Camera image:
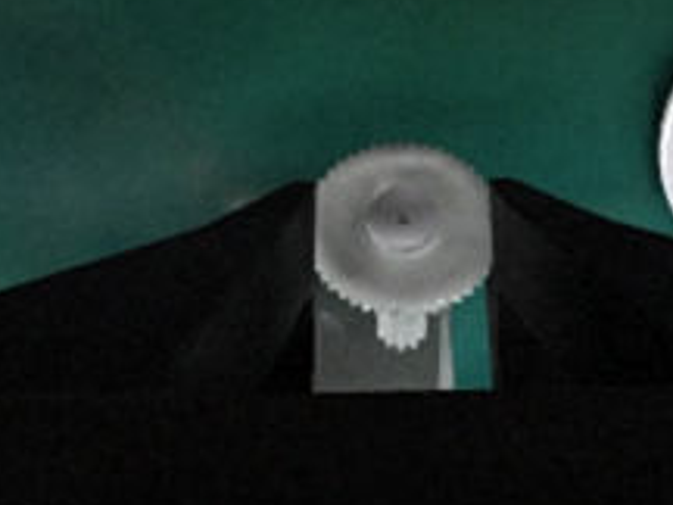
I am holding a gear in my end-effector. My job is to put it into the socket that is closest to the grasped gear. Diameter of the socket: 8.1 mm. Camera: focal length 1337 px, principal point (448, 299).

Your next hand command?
Swing the gear's tail end 5° left, pivoting on its leading end. Shift the gear 11 mm left and 10 mm away from the camera. Then push it straight in.
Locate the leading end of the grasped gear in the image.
(401, 329)
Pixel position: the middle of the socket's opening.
(316, 337)
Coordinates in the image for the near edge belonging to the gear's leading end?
(407, 351)
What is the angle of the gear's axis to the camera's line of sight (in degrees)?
26°
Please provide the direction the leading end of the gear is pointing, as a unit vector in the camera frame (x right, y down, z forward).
[-0.04, 0.46, 0.89]
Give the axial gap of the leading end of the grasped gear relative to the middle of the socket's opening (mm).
17 mm
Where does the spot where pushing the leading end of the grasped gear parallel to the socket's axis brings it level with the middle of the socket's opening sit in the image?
(411, 384)
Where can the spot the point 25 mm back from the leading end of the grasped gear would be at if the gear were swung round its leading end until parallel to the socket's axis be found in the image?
(383, 228)
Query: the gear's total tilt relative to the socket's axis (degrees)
5°
